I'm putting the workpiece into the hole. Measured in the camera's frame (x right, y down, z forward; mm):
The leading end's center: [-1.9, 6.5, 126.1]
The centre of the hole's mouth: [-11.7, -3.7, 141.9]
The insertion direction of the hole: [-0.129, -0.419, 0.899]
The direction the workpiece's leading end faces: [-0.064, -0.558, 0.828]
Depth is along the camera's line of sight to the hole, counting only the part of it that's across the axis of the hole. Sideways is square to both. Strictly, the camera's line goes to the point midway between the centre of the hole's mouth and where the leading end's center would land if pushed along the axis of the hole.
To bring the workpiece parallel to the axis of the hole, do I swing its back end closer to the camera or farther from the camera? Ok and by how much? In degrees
Closer, 8°

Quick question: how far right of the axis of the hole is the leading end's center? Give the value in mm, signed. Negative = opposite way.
6.8

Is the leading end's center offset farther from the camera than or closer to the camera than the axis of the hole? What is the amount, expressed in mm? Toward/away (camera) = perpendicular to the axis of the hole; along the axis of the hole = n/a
Farther, 3.6 mm

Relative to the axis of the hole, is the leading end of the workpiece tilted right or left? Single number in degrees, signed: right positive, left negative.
5
